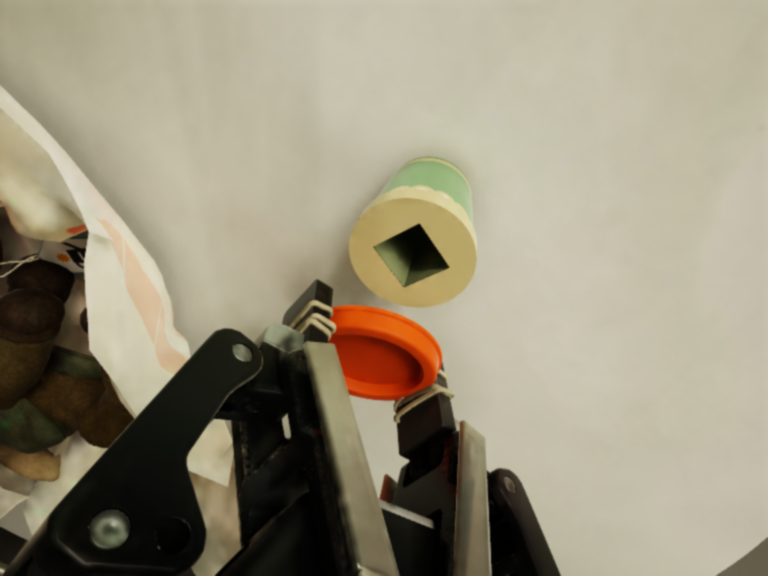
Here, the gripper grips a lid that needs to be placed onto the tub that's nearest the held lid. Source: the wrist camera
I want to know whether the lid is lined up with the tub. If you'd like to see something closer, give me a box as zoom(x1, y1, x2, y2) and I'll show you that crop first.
zoom(220, 40, 570, 390)
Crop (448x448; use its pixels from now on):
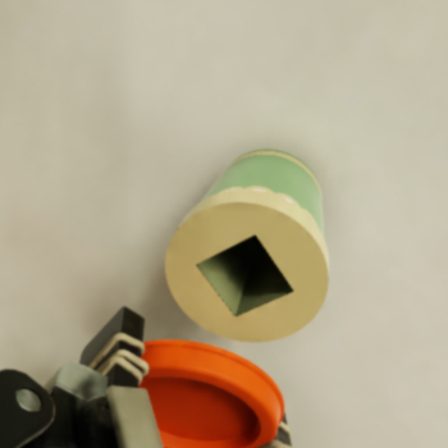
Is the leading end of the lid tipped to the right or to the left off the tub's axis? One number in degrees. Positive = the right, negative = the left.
-5
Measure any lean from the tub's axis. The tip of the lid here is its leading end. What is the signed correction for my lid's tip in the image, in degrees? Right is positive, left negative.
5°
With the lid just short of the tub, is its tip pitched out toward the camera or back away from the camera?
Out toward the camera
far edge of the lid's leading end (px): [178, 437]
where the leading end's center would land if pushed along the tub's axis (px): [209, 346]
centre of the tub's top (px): [244, 277]
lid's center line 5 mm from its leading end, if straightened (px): [188, 409]
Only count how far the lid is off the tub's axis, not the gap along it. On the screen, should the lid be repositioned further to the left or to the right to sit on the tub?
It should be repositioned further to the right.
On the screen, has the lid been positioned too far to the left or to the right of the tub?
It has been positioned too far to the left.
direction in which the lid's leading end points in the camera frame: [0.17, -0.76, 0.63]
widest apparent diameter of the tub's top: 166 px
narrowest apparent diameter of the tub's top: 137 px
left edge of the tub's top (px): [165, 252]
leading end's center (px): [192, 396]
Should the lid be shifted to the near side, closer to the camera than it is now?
Yes
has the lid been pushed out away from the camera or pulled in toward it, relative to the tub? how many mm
pushed out away from the camera, 28.6 mm
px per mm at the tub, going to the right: 3.6
